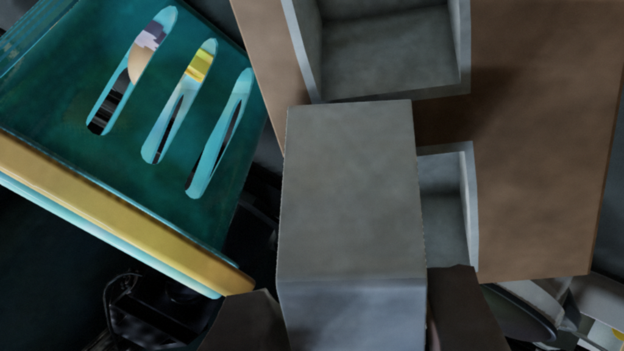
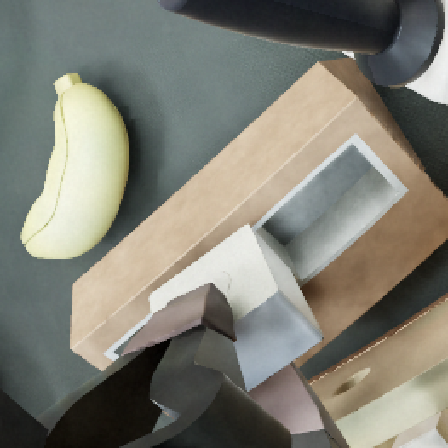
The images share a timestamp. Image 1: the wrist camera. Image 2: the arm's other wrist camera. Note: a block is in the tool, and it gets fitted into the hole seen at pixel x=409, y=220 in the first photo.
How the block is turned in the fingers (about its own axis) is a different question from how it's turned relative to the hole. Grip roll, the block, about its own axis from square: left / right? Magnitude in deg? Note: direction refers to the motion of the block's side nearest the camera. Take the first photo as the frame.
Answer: left, 1 degree
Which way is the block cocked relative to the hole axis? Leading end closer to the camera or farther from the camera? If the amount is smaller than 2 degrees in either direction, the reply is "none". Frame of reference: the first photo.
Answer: none
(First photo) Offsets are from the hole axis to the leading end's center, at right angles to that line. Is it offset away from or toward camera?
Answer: Toward
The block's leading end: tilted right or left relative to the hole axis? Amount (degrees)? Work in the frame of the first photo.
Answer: 0 degrees
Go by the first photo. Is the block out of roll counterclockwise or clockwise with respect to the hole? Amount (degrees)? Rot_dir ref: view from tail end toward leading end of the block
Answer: clockwise, 5 degrees
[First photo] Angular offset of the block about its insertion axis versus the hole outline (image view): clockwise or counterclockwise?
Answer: clockwise
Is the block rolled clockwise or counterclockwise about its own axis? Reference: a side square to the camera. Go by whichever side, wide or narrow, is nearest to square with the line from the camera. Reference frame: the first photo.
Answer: counterclockwise
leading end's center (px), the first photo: (354, 169)
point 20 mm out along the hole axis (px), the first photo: (416, 301)
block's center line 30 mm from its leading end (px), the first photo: (356, 306)
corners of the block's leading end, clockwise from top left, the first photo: (287, 101), (410, 94), (410, 225), (309, 228)
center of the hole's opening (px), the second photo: (186, 335)
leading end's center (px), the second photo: (219, 282)
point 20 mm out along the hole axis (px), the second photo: (194, 375)
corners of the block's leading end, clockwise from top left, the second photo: (148, 295), (248, 222), (289, 267), (192, 336)
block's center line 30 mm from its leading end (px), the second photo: (238, 340)
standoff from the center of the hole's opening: 2.7 mm
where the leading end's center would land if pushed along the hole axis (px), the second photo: (218, 277)
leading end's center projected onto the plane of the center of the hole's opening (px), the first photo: (354, 158)
